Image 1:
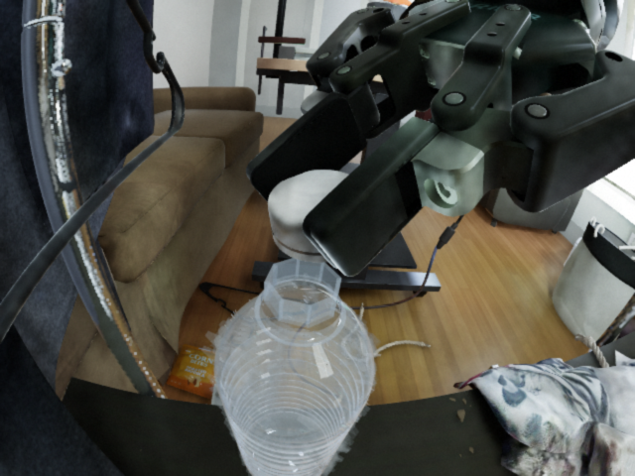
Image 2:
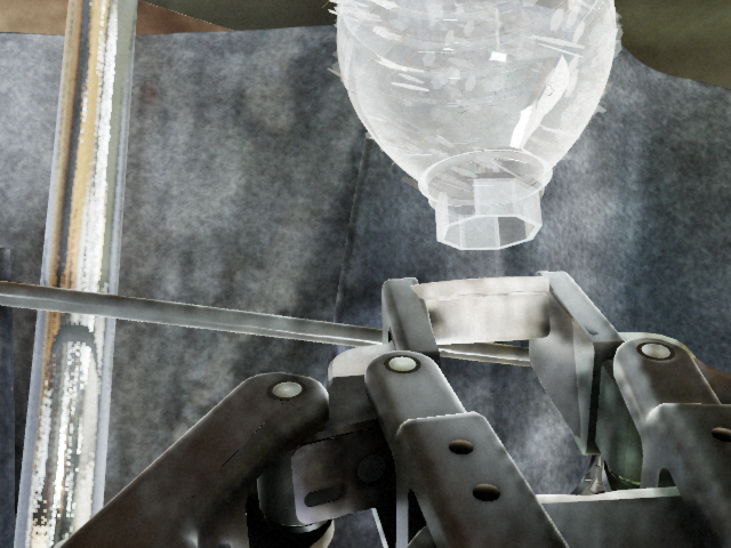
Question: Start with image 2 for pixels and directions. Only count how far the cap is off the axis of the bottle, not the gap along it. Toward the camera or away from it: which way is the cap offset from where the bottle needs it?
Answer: Toward

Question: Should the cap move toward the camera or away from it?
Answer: away

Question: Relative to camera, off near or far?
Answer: Near

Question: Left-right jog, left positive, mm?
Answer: -3.2 mm

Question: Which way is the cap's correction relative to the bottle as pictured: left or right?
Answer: Right

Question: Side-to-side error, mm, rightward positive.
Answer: -3.2 mm

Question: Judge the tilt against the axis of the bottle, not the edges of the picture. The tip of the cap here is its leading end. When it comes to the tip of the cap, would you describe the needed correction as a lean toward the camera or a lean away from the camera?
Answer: Away

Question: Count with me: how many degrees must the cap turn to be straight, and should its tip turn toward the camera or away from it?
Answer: 14 degrees, away from the camera.
